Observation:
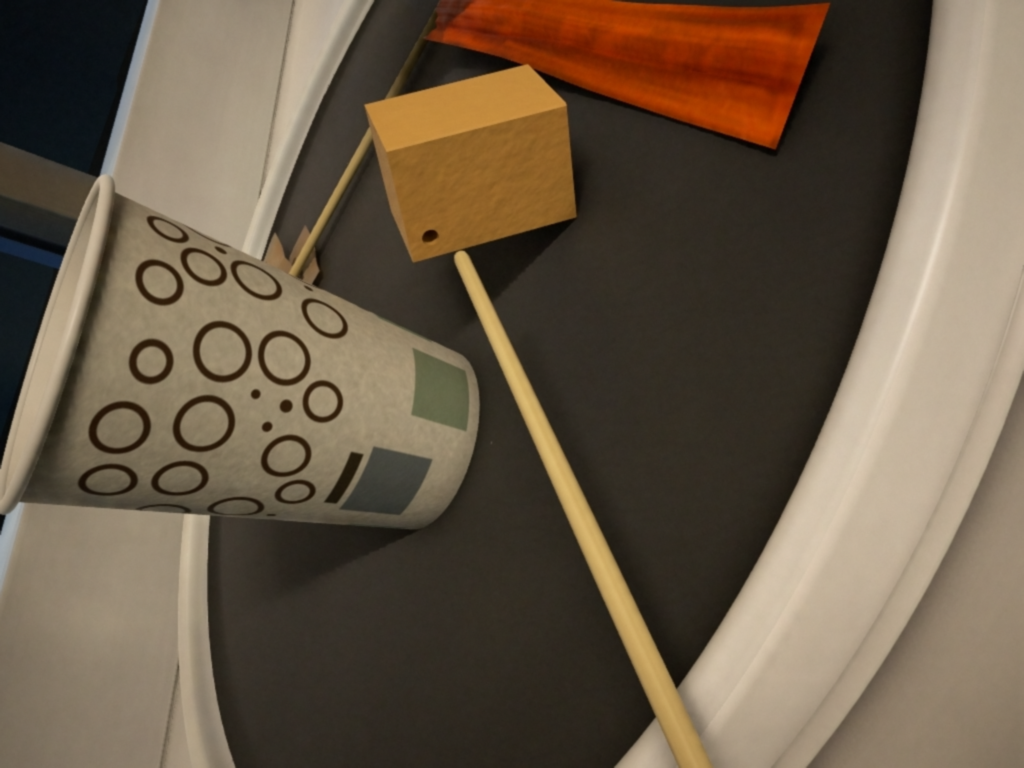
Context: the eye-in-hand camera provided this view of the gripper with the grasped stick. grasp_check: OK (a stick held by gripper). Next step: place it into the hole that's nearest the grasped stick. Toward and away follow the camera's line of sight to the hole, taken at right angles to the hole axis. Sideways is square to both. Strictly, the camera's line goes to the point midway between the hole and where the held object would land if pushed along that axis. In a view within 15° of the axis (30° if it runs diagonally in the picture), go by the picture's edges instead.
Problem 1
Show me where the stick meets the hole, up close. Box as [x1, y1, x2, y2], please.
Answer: [350, 120, 570, 340]
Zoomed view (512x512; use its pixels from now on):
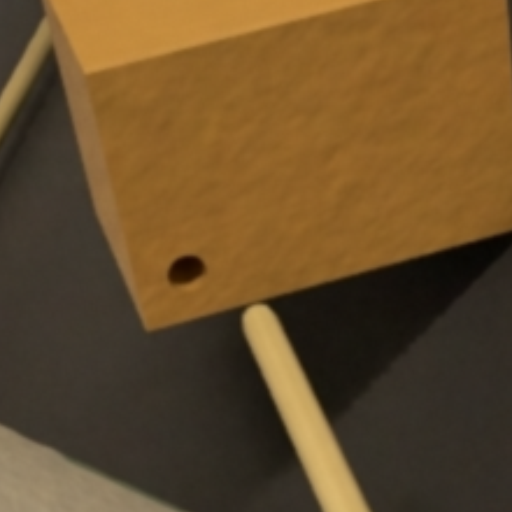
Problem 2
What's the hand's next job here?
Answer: Tilt the stick's tail end 10° nearer to the camera, pivoting on its leading end. Move the stick 4.8 mm to the left and 8.9 mm further from the camera. Then guide it straight in.
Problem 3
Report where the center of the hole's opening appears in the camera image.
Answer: (187, 273)
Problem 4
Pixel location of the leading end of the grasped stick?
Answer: (255, 312)
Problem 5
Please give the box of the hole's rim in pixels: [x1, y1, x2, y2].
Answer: [167, 255, 207, 291]
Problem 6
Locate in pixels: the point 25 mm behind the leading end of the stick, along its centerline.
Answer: (330, 475)
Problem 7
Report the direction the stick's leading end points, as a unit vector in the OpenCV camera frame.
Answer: [-0.33, -0.72, 0.62]
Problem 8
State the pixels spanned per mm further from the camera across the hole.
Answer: 7.5
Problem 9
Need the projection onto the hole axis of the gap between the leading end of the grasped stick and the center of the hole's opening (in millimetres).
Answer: 27.9 mm
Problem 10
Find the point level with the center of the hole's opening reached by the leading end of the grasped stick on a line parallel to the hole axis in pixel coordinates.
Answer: (194, 194)
